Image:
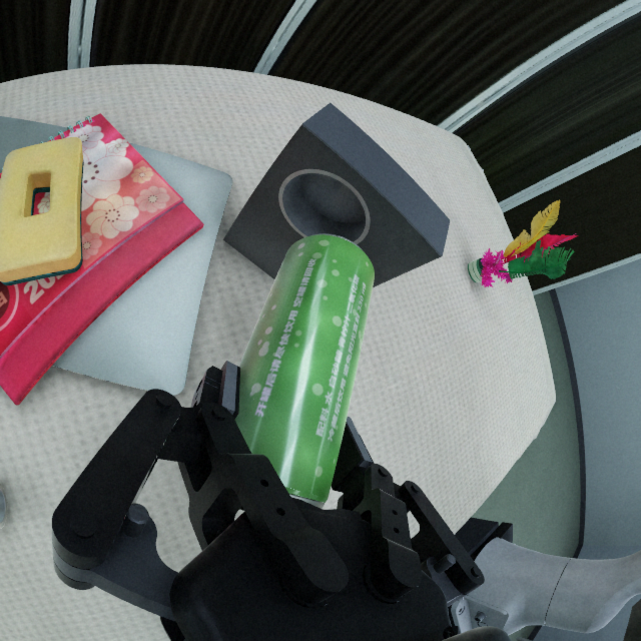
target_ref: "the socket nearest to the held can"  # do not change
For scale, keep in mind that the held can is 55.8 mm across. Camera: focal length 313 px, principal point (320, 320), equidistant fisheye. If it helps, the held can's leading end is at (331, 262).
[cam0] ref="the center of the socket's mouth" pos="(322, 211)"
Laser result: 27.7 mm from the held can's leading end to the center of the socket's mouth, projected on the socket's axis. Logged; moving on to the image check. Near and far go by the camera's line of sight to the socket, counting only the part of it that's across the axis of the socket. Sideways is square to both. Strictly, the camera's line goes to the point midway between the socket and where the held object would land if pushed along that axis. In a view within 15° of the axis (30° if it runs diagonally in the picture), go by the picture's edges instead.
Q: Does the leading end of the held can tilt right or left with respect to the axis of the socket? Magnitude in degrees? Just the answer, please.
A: 8° left

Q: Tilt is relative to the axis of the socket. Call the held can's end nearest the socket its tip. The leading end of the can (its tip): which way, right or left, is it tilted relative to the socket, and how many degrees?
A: Left, 8°

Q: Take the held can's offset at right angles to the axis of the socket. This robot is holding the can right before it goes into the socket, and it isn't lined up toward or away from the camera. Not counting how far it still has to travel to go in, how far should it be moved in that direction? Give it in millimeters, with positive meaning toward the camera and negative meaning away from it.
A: +6.8 mm

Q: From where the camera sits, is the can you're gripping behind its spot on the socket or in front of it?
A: Behind

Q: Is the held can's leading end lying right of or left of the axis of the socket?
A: right

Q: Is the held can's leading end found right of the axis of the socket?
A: yes

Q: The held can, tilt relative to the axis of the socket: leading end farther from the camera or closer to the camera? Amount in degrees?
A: 7° farther

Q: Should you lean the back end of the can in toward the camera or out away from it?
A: away

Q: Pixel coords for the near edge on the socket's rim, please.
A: (339, 181)

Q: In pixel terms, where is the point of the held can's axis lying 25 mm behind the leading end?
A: (322, 293)

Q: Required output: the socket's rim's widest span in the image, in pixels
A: 90

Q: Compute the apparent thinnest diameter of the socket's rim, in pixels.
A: 63

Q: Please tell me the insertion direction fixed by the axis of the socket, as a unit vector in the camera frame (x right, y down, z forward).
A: [0.40, -0.79, 0.47]

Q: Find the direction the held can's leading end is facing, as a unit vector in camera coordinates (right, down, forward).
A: [0.23, -0.81, 0.54]

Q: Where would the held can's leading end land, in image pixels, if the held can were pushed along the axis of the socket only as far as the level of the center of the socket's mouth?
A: (347, 235)
